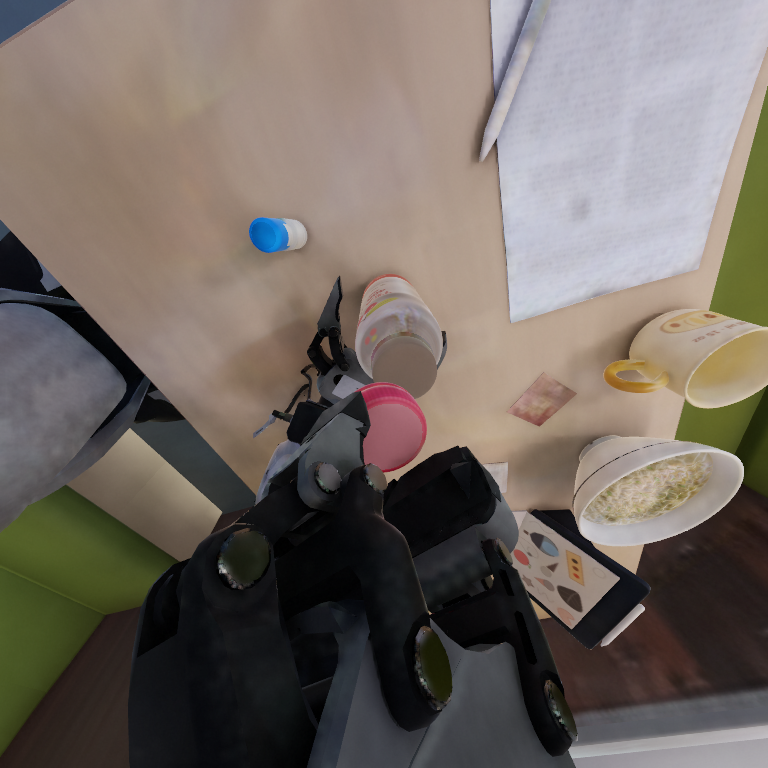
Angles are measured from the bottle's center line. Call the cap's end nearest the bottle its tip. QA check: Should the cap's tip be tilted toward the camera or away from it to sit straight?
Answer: The tip should be tilted 9° toward the camera.

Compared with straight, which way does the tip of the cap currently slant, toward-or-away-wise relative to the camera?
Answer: Away from the camera

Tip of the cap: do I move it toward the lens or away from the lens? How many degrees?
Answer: Toward the lens, 9°

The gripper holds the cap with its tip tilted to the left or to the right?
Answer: The tip is tilted to the left.

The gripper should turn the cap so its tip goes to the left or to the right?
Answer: So the tip goes to the right.

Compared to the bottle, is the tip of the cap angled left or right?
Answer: Left.

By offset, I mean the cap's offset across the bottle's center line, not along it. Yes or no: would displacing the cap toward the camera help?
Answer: Yes

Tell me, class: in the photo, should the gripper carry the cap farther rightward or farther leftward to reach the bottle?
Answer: It should carry it farther rightward.

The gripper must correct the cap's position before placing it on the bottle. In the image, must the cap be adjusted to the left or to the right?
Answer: To the right

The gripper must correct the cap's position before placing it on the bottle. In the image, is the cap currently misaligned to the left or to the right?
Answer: To the left
